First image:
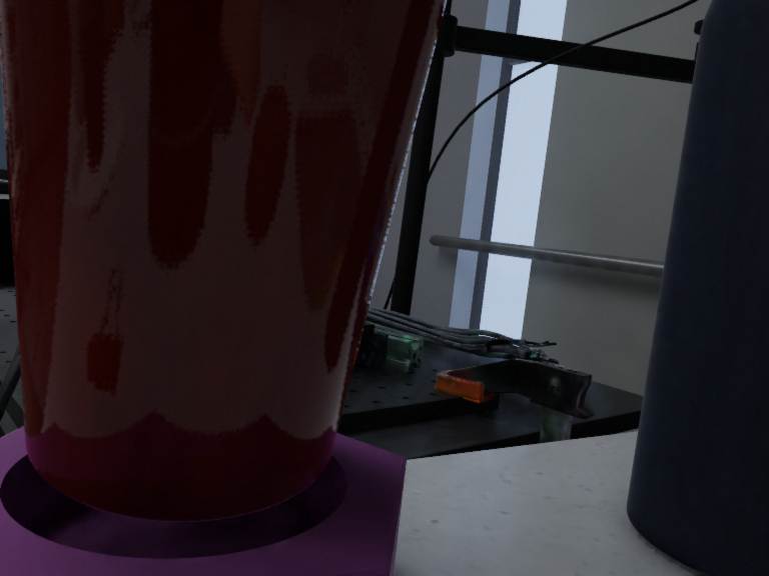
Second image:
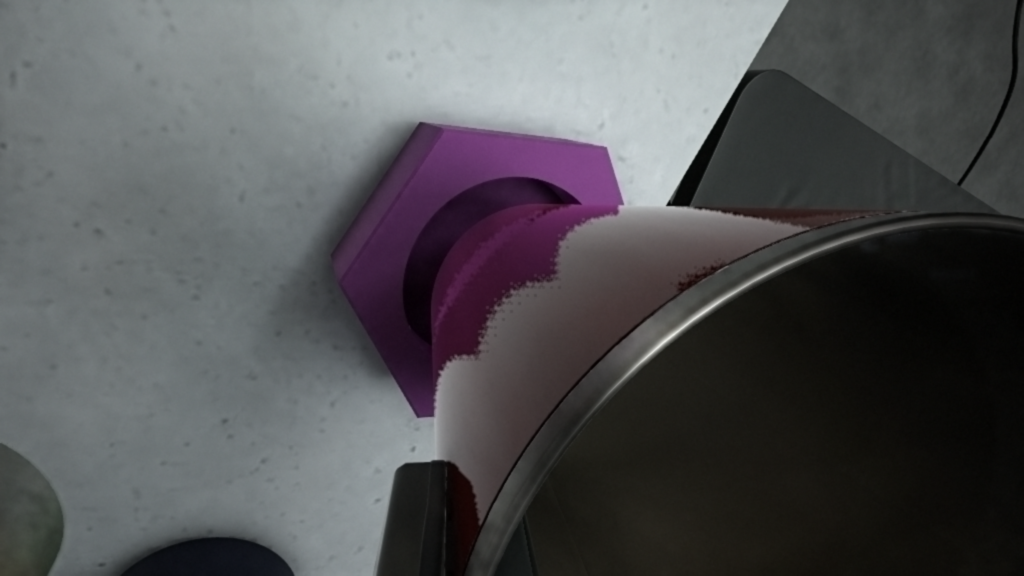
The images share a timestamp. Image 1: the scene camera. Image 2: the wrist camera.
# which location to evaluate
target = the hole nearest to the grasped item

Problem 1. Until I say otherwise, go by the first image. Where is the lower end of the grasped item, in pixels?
(189, 431)
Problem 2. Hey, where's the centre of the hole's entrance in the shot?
(187, 471)
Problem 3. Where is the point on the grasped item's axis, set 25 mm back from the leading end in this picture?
(199, 335)
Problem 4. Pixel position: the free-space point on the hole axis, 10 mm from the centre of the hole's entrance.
(190, 429)
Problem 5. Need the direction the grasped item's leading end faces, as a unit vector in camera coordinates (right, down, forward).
[-0.18, 0.94, 0.28]
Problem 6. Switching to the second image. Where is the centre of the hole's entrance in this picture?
(510, 285)
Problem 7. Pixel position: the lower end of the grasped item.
(533, 306)
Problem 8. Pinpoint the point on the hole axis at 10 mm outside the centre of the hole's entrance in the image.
(521, 295)
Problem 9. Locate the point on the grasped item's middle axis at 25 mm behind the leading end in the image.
(554, 327)
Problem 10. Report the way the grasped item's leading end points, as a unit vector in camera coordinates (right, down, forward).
[-0.21, -0.21, 0.95]
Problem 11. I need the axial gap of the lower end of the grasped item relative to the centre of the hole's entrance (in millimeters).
6.7 mm
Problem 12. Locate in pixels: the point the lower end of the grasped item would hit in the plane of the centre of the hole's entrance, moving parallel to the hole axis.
(526, 299)
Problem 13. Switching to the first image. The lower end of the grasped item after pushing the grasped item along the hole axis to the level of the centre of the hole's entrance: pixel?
(187, 458)
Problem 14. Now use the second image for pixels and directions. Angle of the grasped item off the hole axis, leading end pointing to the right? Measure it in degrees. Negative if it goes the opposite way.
8
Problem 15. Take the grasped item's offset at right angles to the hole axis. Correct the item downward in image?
No
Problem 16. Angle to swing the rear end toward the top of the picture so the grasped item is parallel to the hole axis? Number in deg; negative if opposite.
-7
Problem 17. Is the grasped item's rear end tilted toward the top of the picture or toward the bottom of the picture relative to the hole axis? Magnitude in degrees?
Up, 7°
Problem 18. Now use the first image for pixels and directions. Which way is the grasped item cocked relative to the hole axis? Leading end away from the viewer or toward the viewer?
Away
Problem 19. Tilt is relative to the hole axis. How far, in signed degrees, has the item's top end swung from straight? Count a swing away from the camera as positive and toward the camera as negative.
-11°
